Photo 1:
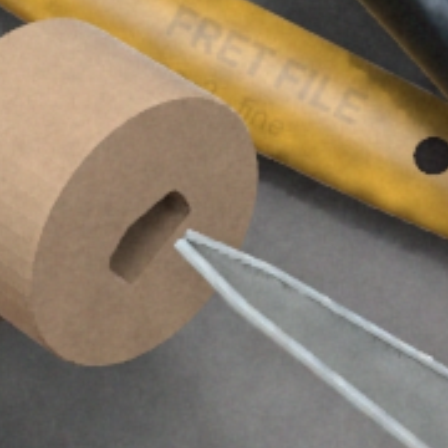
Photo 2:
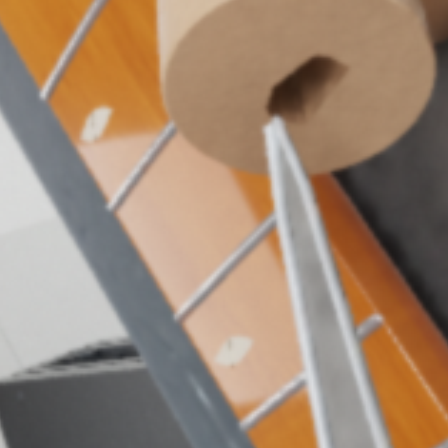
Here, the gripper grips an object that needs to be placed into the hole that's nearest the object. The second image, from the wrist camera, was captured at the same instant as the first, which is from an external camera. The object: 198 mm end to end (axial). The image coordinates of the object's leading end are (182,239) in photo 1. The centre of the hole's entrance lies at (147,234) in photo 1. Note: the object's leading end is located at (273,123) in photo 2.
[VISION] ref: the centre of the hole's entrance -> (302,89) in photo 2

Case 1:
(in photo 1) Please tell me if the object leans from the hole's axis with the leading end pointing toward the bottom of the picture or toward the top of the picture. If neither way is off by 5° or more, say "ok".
ok
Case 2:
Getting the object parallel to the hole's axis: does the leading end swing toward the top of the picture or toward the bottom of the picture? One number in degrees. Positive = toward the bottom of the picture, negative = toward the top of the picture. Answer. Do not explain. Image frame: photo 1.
1
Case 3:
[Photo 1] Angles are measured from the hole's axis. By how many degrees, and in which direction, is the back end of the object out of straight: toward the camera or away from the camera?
5°, away from the camera
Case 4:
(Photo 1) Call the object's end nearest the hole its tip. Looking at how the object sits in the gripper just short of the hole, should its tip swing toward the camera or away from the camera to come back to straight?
Its tip should swing 5° away from the camera.
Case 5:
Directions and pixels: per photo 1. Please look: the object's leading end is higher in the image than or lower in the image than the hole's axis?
Higher
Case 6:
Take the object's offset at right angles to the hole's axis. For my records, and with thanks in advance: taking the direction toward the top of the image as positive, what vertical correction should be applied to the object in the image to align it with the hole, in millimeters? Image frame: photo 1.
-1.7 mm
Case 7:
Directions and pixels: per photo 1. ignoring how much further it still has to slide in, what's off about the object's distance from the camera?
it's too close
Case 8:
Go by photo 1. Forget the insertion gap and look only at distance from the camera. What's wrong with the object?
Too close to the camera.
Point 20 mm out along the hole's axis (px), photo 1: (269,315)
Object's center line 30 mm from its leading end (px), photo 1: (388,380)
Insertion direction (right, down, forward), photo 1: [-0.57, -0.48, 0.66]
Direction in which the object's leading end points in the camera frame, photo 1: [-0.61, -0.52, 0.59]
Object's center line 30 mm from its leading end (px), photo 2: (326,353)
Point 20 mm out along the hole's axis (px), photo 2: (324,216)
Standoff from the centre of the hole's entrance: 8.7 mm
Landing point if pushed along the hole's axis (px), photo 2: (265,70)
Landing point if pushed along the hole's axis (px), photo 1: (130,205)
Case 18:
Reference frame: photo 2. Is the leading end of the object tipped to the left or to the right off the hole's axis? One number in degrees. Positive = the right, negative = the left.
-4
